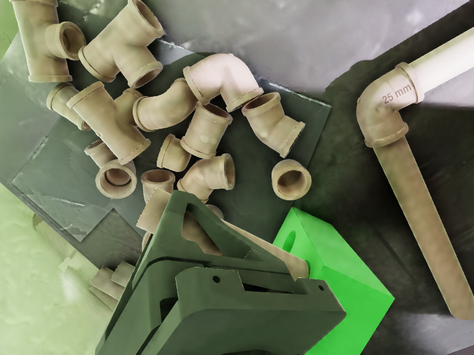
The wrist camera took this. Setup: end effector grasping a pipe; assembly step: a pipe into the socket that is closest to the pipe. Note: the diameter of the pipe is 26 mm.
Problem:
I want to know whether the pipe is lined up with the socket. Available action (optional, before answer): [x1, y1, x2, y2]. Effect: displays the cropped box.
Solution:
[130, 145, 340, 355]
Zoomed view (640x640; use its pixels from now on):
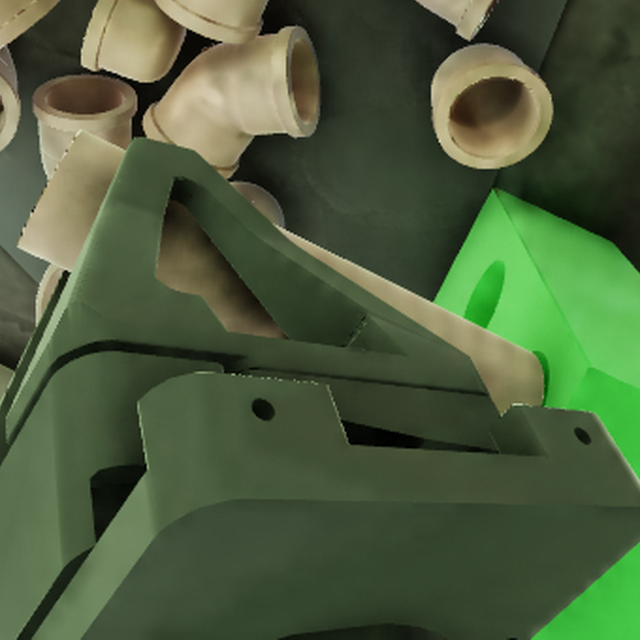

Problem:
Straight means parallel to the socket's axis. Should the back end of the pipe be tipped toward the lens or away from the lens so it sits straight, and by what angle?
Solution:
Away from the lens, 9°

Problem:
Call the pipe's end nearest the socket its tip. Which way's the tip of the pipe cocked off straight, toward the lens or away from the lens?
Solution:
Away

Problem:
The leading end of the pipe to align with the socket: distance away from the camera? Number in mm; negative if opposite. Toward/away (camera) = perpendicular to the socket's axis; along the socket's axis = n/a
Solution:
1.6

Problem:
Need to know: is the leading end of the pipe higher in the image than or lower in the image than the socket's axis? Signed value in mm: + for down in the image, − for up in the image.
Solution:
-0.5

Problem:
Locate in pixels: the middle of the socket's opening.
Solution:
[515, 413]

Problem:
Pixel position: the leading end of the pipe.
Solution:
[508, 407]

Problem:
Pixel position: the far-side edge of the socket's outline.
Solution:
[495, 404]

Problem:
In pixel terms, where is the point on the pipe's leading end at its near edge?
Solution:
[537, 421]

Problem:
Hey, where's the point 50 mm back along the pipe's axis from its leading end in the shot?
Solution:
[310, 312]

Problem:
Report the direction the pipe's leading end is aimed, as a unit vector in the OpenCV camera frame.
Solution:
[0.87, 0.46, 0.17]

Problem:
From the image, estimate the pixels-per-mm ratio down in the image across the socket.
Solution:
4.6

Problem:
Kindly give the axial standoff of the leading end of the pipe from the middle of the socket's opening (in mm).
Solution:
2.5 mm

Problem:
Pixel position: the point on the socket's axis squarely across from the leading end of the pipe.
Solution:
[505, 408]
